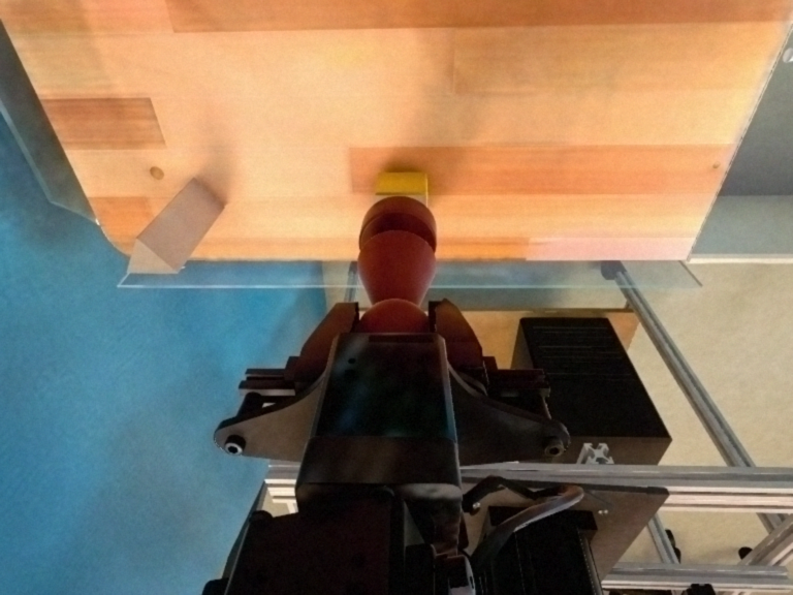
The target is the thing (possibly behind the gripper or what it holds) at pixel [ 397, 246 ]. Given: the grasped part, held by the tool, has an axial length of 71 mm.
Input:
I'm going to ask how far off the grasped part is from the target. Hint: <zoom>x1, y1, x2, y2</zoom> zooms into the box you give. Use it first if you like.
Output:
<zoom>280, 170, 470, 360</zoom>
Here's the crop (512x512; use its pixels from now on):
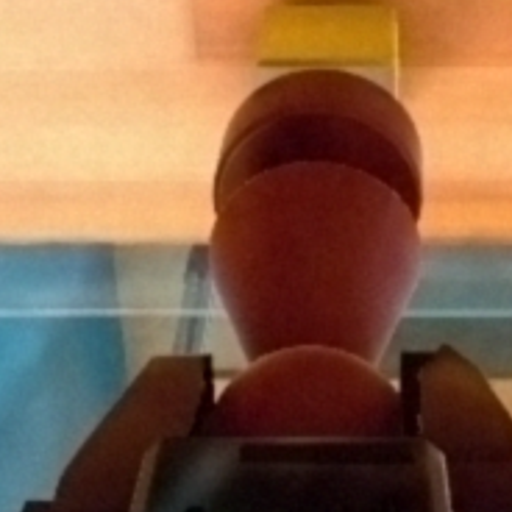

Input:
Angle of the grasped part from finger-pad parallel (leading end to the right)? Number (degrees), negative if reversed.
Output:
0

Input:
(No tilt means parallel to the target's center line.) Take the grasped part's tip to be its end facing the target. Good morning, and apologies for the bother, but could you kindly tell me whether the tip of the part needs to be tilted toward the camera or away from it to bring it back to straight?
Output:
Toward

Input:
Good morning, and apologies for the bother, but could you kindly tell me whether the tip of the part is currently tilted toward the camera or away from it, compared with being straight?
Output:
Away
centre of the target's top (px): (317, 204)
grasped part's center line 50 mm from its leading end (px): (309, 433)
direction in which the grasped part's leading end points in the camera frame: [0.02, -0.59, 0.81]
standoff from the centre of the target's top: 17.0 mm
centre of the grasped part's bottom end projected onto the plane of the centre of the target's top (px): (318, 205)
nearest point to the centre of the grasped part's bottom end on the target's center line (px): (314, 253)
